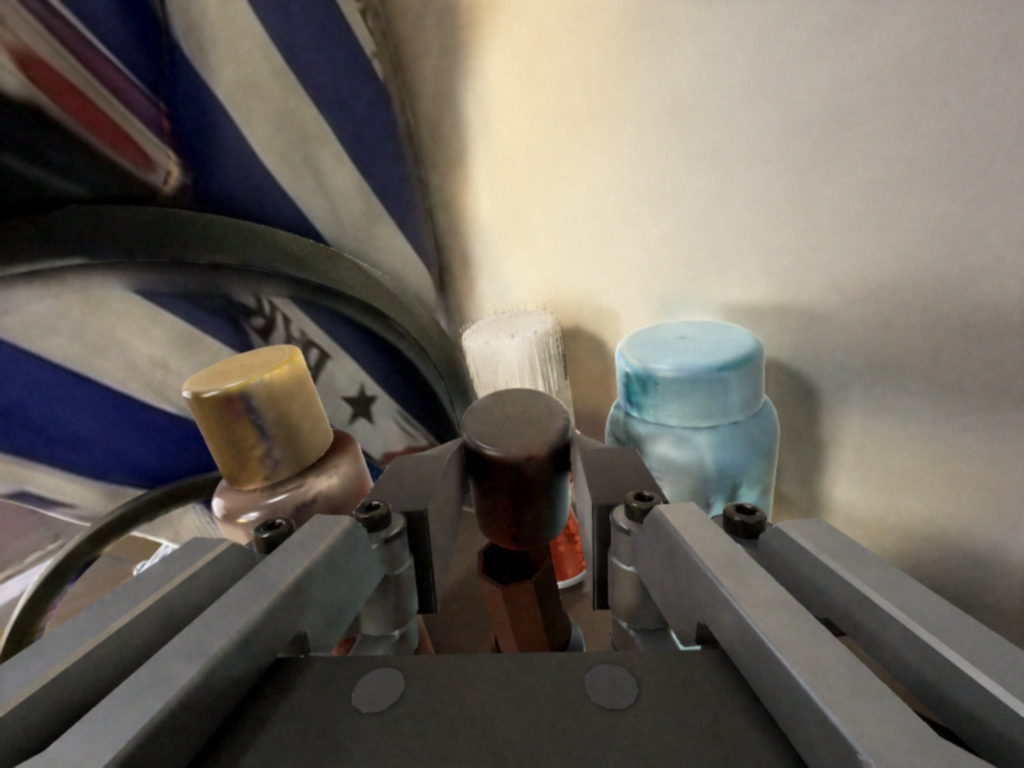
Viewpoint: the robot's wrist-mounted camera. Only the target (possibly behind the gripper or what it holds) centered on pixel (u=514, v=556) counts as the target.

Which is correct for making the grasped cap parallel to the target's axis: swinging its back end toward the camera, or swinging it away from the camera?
Away
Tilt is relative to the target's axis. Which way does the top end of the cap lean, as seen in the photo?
Right
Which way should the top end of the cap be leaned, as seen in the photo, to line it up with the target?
Left
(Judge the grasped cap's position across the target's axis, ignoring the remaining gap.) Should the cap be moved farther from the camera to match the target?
No
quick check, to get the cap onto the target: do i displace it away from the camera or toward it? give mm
toward the camera, 7.4 mm
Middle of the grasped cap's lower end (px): (521, 510)
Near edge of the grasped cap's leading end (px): (531, 550)
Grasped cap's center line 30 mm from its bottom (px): (515, 436)
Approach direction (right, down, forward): [0.19, 0.90, 0.40]
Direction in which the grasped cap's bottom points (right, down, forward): [0.07, 0.82, 0.56]
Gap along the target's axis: 10.0 mm
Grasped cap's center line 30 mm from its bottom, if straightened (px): (502, 426)
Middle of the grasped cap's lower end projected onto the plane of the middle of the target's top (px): (527, 534)
